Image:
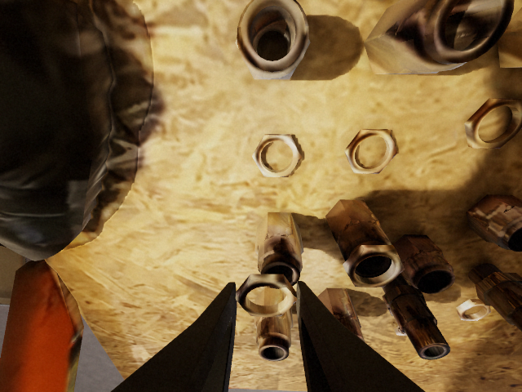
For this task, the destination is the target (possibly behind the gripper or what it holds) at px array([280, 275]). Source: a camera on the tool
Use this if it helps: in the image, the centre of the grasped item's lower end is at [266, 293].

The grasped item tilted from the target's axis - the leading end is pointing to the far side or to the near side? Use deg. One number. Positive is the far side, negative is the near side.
-1.7
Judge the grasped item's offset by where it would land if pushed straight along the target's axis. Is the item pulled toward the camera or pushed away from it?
pulled
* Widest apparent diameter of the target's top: 40 px
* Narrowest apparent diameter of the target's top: 29 px
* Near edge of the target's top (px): [280, 260]
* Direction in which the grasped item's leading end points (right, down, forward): [0.01, -0.49, 0.87]
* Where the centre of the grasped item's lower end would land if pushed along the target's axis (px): [266, 269]
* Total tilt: 2.4 degrees
